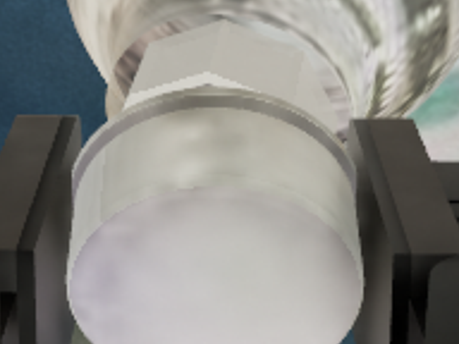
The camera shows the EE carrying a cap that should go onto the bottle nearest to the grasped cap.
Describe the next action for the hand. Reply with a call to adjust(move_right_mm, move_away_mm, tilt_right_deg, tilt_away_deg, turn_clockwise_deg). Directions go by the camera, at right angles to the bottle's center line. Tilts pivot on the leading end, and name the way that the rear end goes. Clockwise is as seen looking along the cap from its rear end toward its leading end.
adjust(-1.0, 2.0, -10, -1, 0)
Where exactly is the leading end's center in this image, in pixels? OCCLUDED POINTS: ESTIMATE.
(214, 199)
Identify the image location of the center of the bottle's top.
(214, 166)
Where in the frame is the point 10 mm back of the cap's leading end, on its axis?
(214, 267)
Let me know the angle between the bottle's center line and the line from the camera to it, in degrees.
40°
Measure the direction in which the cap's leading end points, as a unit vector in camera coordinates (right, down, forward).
[0.02, -0.55, 0.84]
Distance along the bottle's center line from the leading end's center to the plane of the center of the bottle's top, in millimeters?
7.7 mm
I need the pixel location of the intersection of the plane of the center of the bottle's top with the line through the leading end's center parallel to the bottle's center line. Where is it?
(225, 155)
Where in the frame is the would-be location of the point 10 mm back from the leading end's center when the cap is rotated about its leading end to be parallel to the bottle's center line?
(198, 263)
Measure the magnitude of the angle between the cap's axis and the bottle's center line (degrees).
10°
